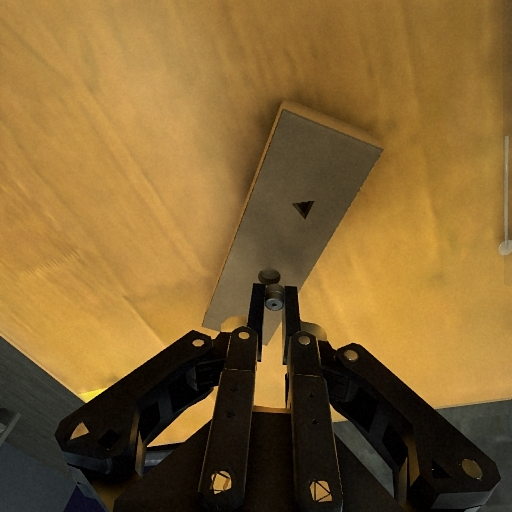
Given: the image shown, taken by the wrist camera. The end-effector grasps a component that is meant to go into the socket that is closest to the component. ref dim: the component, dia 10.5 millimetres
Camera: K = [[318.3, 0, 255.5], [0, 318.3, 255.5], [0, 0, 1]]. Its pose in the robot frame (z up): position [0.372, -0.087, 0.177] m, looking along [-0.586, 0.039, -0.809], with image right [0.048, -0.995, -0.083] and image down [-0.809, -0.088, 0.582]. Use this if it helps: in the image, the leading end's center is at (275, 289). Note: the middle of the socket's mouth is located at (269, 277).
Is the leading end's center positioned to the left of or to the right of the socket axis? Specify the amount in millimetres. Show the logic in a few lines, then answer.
Leading end at (275, 289), socket at (269, 277)
Gap along the axis ≈ 18.4 mm
Pushed straight in, it lands at (276, 269)
Its miss has a component of 6.4 px to the right
Scale that way ≈ 1.65 px/mm
Offset = 6.4 / 1.65 = 3.9 mm
Answer: Right, 3.9 mm
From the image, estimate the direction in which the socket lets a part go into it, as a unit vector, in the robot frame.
[0.00, 0.00, -1.00]
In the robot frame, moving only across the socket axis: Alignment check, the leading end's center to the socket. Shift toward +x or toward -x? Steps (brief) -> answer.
Move to the right ≈ -3.9 mm, along [0.03, -1.00, 0.00]
Move further from the camera ≈ 6.4 mm, along [-1.00, -0.03, 0.00]
x: -3.9 × 0.03 + 6.4 × -1.0 = -6.5 mm
Answer: -x
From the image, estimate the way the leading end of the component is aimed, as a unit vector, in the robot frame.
[0.10, 0.00, -1.00]
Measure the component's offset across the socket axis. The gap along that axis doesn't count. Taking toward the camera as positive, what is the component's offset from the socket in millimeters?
6.4 mm
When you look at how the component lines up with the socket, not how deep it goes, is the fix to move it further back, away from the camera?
Yes
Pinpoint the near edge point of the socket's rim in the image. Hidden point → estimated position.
(269, 268)
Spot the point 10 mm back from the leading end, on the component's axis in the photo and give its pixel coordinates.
(274, 303)
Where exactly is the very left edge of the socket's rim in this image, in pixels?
(257, 276)
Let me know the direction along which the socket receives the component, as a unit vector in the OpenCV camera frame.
[0.08, -0.58, 0.81]
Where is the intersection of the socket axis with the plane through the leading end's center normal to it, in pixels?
(267, 297)
